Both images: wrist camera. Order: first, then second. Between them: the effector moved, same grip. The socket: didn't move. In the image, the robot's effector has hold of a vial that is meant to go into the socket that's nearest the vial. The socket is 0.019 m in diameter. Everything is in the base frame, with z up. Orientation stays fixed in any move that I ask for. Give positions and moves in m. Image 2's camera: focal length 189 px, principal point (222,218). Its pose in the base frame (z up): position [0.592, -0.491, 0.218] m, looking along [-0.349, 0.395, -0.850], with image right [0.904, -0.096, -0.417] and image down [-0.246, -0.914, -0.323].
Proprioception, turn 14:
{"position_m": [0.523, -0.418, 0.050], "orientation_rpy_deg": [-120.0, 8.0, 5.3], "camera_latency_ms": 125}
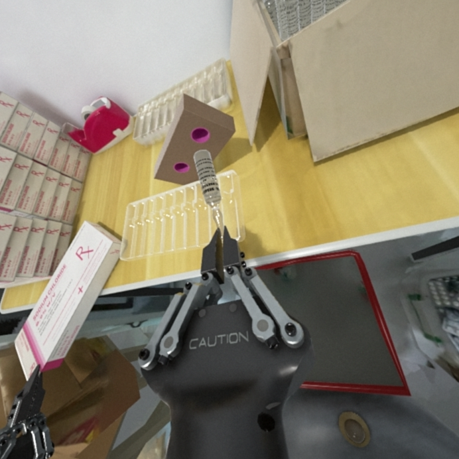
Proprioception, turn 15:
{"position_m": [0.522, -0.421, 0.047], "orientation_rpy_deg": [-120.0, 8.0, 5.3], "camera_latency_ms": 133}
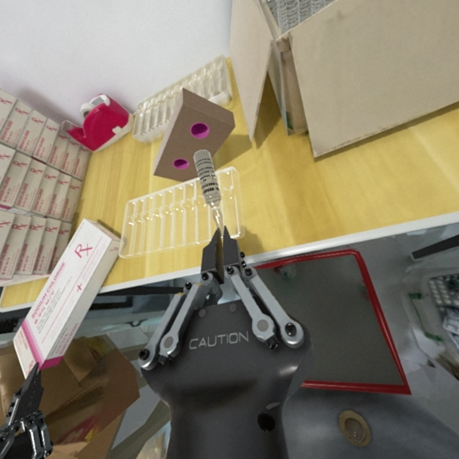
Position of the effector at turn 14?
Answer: [0.523, -0.418, 0.050]
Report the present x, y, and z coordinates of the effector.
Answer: [0.522, -0.421, 0.047]
